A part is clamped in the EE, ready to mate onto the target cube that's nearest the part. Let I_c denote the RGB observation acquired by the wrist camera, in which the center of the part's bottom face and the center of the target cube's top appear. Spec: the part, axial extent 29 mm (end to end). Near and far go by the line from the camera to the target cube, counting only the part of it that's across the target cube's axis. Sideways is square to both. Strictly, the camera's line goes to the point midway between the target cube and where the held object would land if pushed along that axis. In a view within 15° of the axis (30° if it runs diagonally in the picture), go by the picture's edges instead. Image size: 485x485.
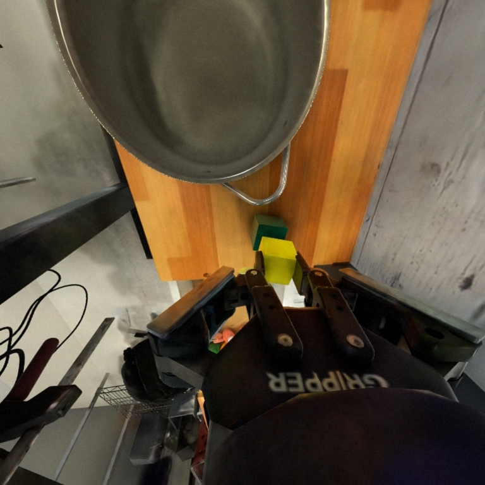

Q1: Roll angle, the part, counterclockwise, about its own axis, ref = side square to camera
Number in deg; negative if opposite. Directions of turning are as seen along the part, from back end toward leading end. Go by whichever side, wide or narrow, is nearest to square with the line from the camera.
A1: -25
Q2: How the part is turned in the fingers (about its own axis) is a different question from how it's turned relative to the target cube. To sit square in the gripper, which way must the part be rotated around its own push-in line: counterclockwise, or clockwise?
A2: It must be rotated counterclockwise, by 11 degrees.
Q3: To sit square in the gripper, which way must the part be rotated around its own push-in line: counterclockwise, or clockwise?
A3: It must be rotated counterclockwise, by 11 degrees.
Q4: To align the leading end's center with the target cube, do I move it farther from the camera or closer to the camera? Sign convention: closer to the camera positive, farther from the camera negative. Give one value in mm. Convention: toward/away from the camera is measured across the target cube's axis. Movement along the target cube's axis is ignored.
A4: 8.5
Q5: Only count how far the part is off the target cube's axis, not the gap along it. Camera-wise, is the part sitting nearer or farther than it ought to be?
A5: farther
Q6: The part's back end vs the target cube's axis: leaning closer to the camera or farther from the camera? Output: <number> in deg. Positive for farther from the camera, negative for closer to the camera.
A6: 1
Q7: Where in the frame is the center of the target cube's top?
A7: [270, 239]
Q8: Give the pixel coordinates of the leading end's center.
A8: [273, 251]
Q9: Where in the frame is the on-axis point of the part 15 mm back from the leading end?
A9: [275, 260]
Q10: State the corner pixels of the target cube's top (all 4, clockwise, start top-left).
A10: [258, 224], [288, 228], [280, 254], [252, 250]
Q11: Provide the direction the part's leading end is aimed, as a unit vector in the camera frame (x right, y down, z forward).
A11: [0.02, -0.54, 0.84]
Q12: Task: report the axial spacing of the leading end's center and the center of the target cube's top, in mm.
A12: 7.6
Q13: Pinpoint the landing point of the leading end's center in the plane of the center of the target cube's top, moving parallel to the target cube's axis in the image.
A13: [271, 247]
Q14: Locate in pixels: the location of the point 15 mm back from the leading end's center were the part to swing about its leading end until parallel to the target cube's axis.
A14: [276, 259]
